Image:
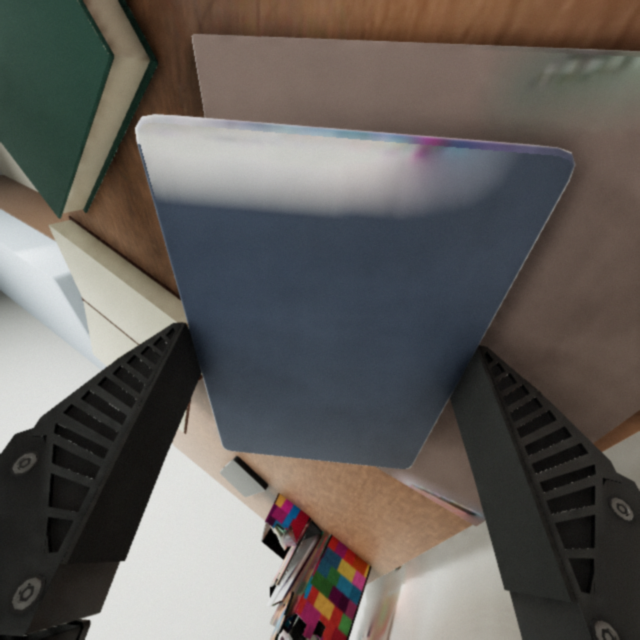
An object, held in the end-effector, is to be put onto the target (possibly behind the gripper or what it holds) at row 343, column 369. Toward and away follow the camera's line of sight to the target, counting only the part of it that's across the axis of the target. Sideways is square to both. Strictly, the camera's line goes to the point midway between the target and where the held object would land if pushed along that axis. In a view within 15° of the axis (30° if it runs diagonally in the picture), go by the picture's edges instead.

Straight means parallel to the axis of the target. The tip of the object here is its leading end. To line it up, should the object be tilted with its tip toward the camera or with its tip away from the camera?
Tilt it 11° with its tip toward the camera.
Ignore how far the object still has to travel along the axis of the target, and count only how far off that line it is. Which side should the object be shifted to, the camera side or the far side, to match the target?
The far side, 16 mm.
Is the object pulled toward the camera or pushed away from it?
pulled
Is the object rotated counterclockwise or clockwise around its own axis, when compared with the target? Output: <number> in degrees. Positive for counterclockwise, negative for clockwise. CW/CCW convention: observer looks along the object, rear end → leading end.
0
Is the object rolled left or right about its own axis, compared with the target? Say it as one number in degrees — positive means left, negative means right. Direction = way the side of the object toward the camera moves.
0
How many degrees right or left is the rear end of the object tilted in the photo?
24° right.
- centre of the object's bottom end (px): [328, 343]
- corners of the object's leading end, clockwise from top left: [156, 113], [553, 146], [406, 448], [230, 430]
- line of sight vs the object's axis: 41°
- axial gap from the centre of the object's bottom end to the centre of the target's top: 33 mm
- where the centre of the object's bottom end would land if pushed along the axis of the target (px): [359, 307]
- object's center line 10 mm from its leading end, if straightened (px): [316, 358]
